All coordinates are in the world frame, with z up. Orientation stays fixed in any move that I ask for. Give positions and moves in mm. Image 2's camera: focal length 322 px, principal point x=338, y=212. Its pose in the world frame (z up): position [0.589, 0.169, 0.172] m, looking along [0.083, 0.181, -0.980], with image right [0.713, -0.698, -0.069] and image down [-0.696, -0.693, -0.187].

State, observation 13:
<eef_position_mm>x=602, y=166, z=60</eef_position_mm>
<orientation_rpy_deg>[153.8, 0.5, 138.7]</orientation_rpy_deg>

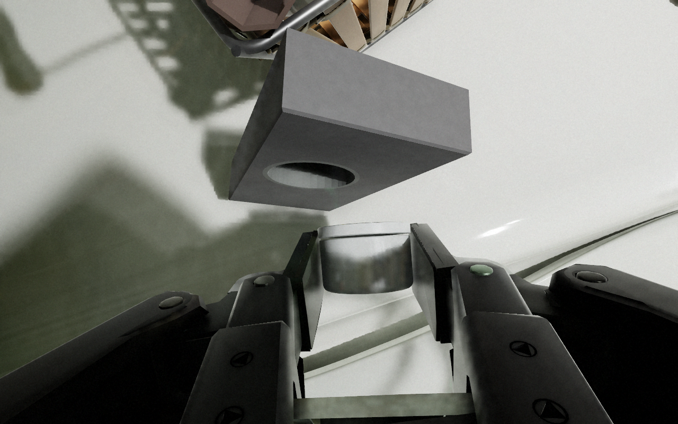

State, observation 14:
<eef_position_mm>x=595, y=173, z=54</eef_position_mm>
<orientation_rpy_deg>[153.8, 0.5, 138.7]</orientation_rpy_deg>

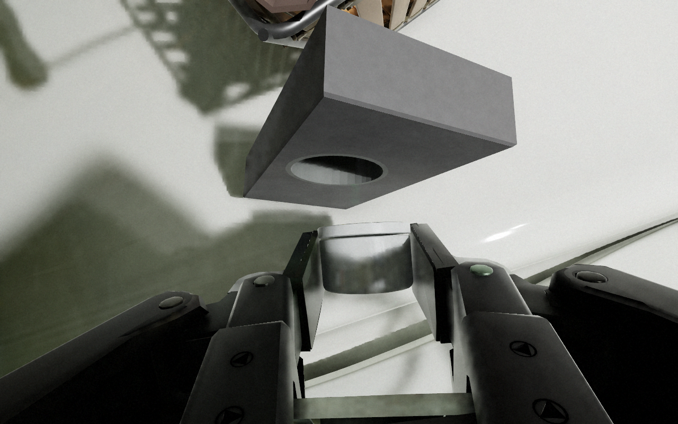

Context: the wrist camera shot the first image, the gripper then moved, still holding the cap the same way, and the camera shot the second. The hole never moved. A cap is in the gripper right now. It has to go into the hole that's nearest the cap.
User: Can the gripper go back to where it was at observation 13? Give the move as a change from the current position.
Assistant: x=7, y=-7, z=6
